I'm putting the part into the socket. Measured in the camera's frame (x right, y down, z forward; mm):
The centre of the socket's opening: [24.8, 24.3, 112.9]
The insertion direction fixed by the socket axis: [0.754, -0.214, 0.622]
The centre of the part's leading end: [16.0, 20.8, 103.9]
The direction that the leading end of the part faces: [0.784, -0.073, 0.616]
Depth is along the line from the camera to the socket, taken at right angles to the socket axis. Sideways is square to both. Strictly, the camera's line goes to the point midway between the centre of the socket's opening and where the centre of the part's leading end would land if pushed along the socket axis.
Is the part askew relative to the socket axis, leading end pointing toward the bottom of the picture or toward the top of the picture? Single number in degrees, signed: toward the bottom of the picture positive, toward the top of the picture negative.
8

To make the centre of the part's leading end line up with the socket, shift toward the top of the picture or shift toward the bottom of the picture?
down

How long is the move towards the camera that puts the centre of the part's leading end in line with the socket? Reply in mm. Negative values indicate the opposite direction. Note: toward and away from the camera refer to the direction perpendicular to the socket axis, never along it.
-4.2
